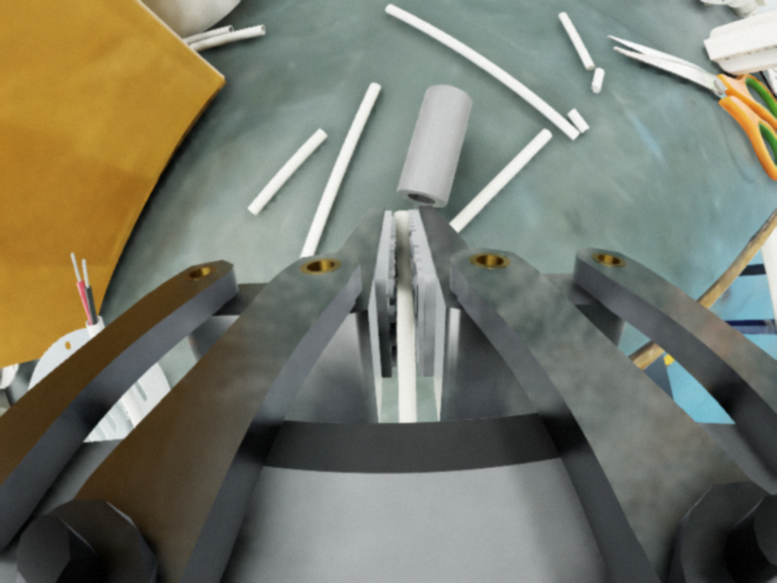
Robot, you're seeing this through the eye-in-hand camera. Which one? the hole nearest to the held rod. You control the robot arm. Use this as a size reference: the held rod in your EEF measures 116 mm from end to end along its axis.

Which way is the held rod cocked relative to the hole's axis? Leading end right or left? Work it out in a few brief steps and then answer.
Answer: Leading end at (401, 213)
50 mm back along its center line: (406, 369)
If it were straight, that would be at (361, 359)
The difference has a component of 45.1 px right
At about 3.11 px/mm, that's 45.1 / 3.11 = 14.5 mm
Its tail end leans asin(14.5 / 50) = 17° that way, so its leading end points left
=> left
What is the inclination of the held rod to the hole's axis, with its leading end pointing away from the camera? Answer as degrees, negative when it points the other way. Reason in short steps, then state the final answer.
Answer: If it were straight, the held rod would be seen about 79° from end-on
It's seen about 70° from end-on
Its tail end leans 79 - 70 = 9° toward the camera, so its leading end points away from the camera
=> 9
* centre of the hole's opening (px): (421, 198)
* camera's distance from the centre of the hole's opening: 11.4 cm
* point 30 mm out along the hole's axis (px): (397, 285)
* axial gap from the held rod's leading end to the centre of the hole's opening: 6.9 mm
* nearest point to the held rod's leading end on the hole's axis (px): (416, 218)
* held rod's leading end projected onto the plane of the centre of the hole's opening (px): (407, 193)
